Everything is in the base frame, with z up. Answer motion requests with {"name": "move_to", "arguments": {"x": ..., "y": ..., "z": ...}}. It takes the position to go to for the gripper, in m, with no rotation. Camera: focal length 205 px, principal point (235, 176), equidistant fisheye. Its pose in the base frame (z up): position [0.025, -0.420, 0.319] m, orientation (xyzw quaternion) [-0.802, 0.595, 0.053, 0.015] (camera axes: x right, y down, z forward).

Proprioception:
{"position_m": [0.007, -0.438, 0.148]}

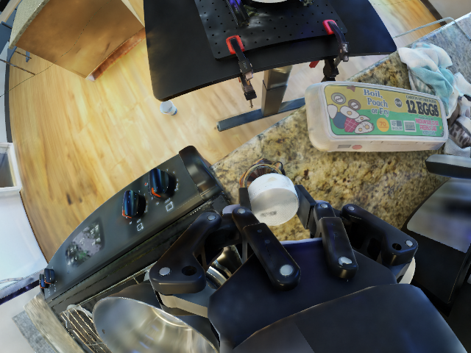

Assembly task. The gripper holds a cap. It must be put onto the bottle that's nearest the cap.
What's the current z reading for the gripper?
0.148
